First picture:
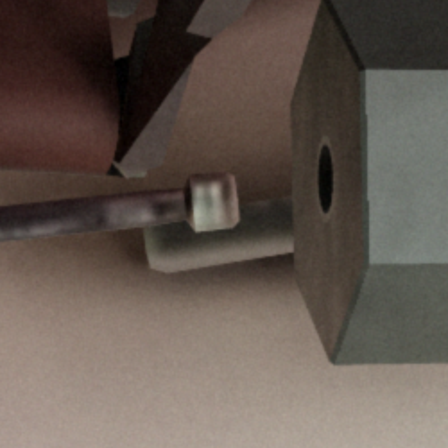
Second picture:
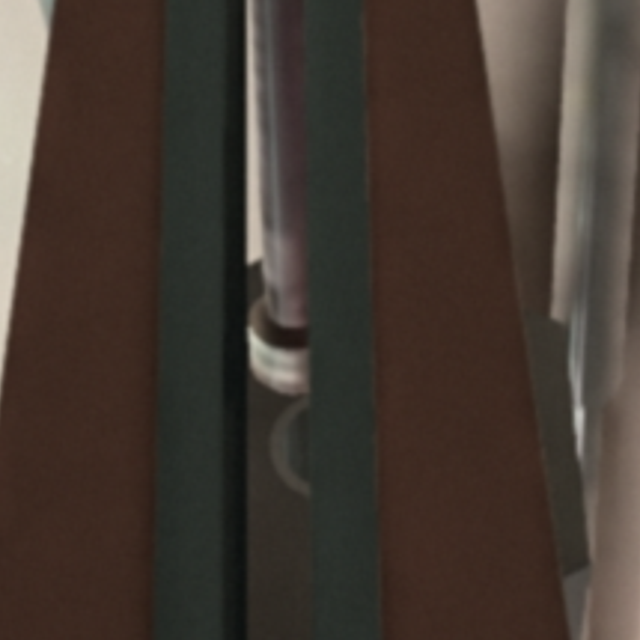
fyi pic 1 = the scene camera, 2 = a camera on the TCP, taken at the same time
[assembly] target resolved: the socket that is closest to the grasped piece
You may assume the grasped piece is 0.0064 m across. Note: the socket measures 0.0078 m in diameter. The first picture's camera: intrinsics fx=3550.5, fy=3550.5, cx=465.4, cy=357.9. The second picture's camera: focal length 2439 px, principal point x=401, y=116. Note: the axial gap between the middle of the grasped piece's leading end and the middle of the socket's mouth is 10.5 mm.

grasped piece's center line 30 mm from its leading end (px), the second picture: x=283, y=33
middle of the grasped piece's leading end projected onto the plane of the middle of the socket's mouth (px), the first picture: x=328, y=198

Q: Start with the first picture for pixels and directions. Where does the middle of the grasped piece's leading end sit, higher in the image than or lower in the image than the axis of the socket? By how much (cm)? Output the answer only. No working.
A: lower, 0.21 cm

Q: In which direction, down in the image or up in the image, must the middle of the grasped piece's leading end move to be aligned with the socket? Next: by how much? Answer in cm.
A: up, 0.21 cm
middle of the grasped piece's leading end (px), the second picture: x=296, y=368

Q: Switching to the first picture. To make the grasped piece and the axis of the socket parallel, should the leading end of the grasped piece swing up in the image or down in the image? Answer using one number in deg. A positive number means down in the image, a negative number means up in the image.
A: 6
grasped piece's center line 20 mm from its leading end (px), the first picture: x=57, y=218

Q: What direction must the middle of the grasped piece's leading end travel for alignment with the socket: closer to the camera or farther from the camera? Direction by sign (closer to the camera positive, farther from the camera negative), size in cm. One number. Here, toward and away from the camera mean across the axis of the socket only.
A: -0.15

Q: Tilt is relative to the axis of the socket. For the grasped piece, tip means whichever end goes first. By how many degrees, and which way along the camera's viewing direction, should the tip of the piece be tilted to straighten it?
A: 9° away from the camera

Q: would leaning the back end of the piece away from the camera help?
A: no
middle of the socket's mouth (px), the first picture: x=325, y=178
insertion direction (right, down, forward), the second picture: [-0.01, 0.64, 0.77]
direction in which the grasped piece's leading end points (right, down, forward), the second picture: [0.00, 0.77, 0.63]
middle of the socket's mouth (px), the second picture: x=335, y=444
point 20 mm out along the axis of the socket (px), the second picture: x=330, y=288
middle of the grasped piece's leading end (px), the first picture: x=236, y=198
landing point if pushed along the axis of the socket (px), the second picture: x=300, y=446
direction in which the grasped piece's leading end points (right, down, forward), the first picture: [0.99, -0.11, 0.09]

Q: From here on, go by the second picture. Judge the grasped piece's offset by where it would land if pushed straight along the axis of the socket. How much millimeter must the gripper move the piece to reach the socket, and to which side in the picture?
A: 2.6 mm to the right

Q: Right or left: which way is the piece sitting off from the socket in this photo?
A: left
